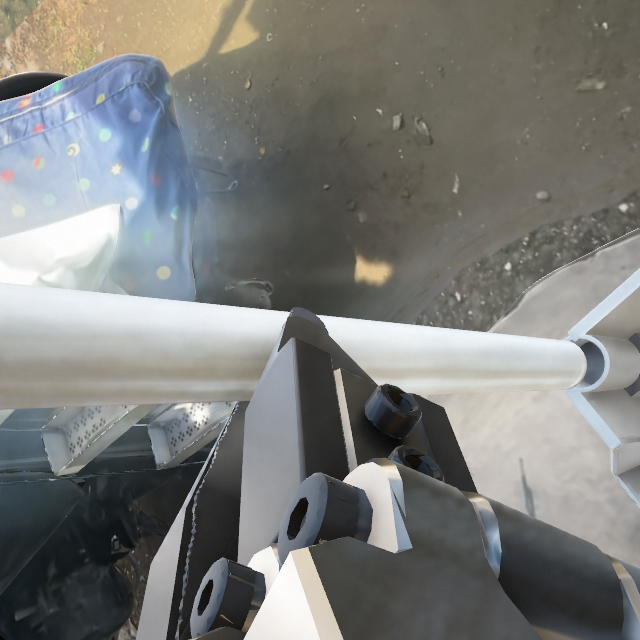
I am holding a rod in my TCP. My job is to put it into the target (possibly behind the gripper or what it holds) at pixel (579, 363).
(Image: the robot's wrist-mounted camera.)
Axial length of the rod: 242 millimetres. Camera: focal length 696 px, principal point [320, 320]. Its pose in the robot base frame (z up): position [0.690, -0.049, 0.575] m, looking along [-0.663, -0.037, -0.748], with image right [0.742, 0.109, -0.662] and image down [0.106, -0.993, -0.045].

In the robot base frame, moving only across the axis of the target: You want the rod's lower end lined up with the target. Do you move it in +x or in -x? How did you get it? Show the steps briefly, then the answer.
Move down in the image ≈ -0.5 mm, along [0.15, -0.99, 0.00]
Move away from the camera ≈ 2.0 mm, along [-0.99, -0.15, 0.00]
x: -0.5 × 0.15 + 2.0 × -0.99 = -2.1 mm
Answer: -x
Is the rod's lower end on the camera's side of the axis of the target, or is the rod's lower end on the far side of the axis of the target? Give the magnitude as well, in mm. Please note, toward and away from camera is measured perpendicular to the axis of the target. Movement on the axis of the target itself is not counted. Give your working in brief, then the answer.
Leading end at [562, 364], target at [579, 363]
Gap along the axis ≈ 18.2 mm
Pushed straight in, it lands at [586, 364]
Its miss has a component of 6.6 px towards the camera
Scale that way ≈ 3.24 px/mm
Offset = 6.6 / 3.24 = 2.0 mm
Answer: Camera's side, 2.0 mm
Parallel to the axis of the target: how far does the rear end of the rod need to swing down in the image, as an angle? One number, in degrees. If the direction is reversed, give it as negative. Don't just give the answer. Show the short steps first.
Leading end at [562, 364]
50 mm back along its center line: [478, 362]
If it were straight, that would be at [476, 365]
The difference has a component of 3.6 px up in the image
At about 4.29 px/mm, that's 3.6 / 4.29 = 0.8 mm
Its rear end leans asin(0.8 / 50) = 1° that way, so its leading end points down in the image
Answer: +1
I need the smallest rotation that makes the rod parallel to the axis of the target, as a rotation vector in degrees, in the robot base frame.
[1, 0, 0]
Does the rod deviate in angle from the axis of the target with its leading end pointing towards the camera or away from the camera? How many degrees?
Away, 1 degree
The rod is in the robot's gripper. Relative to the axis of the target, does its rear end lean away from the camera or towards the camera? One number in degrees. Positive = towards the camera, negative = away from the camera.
+1
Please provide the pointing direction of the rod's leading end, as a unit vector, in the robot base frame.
[-0.01, -0.02, -1.00]
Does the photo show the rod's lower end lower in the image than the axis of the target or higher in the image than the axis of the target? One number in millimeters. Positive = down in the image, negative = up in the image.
+0.5
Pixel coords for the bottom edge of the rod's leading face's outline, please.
[563, 389]
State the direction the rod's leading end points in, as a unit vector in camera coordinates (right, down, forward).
[0.65, 0.06, 0.75]
